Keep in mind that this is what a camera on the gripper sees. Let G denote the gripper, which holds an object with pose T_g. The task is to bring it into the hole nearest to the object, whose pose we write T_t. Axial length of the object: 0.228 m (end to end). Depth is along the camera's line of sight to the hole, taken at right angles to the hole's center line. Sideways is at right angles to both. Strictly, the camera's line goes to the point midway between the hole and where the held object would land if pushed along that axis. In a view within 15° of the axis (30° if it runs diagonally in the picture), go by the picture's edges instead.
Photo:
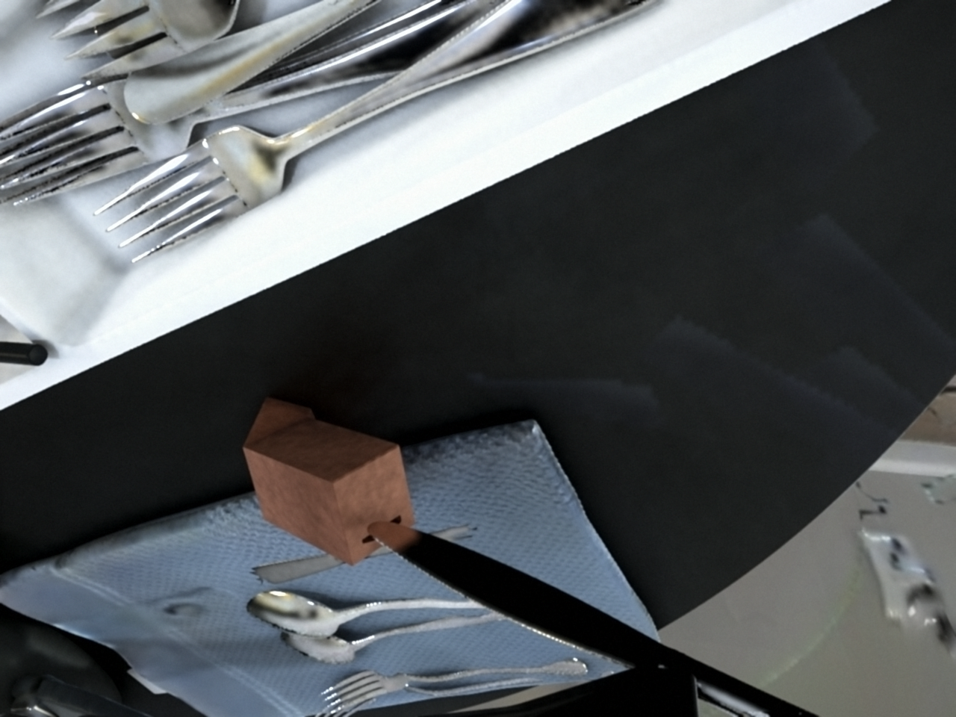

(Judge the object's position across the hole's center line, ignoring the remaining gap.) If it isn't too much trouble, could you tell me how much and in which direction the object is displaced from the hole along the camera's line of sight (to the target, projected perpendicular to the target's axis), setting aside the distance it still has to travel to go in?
10 mm toward the camera
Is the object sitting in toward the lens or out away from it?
in
